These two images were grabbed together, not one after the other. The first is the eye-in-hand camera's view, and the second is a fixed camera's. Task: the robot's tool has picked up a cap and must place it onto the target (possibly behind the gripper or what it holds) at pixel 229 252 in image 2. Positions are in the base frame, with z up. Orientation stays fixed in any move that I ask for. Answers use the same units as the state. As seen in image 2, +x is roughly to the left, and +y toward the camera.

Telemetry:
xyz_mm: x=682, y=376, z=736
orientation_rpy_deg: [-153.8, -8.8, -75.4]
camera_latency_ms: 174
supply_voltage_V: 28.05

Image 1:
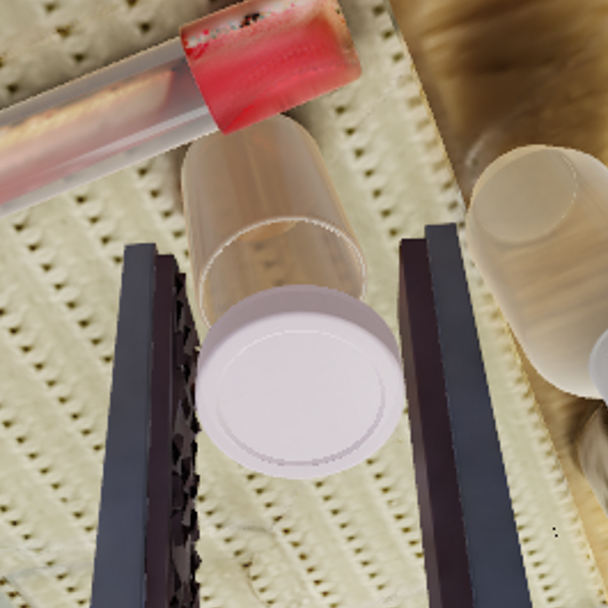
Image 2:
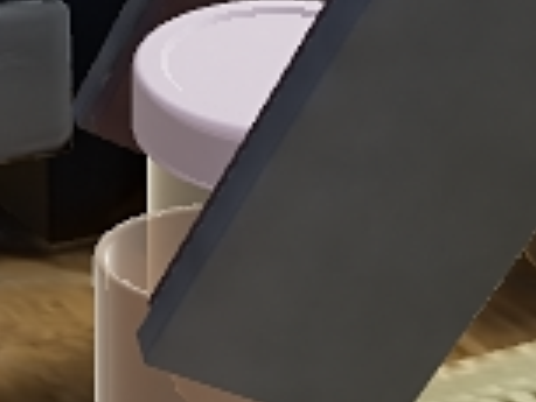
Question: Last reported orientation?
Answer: [-153.8, -8.8, -75.4]
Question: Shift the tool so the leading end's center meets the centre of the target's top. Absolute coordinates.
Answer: x=686, y=377, z=726
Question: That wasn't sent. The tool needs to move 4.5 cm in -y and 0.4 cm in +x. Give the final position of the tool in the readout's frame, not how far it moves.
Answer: x=686, y=331, z=736
